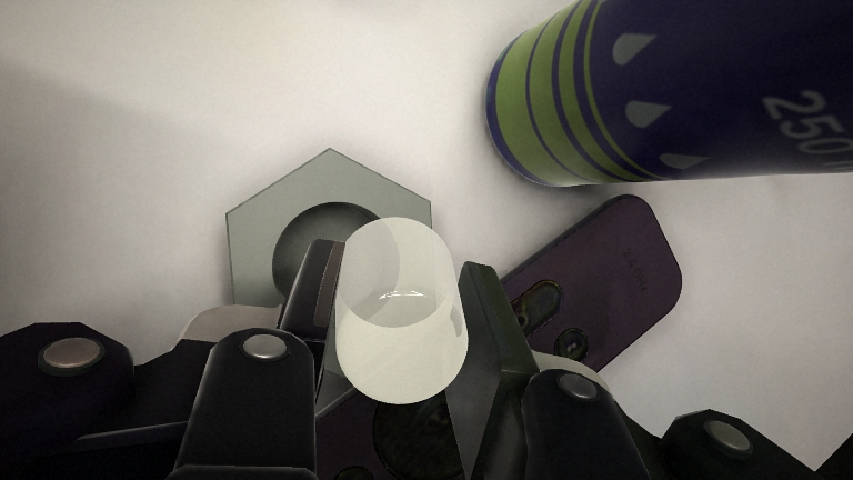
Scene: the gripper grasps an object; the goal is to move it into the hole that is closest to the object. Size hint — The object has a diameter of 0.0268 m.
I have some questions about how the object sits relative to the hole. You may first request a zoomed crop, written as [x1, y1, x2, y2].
[190, 100, 560, 470]
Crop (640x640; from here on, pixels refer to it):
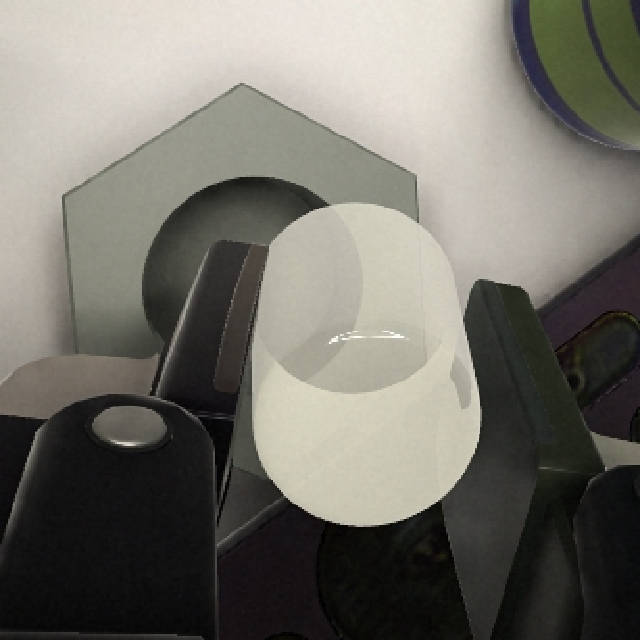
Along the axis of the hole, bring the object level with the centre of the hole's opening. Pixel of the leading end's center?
(333, 290)
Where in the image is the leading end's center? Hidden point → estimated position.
(354, 300)
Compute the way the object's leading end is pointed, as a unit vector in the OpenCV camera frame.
[-0.10, -0.28, 0.95]
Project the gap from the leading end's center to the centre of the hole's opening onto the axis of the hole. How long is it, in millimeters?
Unclear from nearly end-on: probably 8 to 22 mm. A side view would settle it.
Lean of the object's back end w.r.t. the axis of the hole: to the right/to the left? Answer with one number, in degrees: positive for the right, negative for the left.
-12
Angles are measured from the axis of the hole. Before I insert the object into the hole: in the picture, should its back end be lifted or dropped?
Lifted
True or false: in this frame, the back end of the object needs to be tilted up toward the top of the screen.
True
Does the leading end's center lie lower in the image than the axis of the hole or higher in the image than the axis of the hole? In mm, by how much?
Lower, 0.9 mm
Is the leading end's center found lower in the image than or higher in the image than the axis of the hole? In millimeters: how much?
Lower, 0.9 mm
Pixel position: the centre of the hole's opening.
(256, 286)
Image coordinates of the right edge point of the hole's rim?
(363, 282)
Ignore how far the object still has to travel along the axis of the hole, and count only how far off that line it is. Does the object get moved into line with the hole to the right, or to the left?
left
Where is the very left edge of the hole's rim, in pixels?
(142, 290)
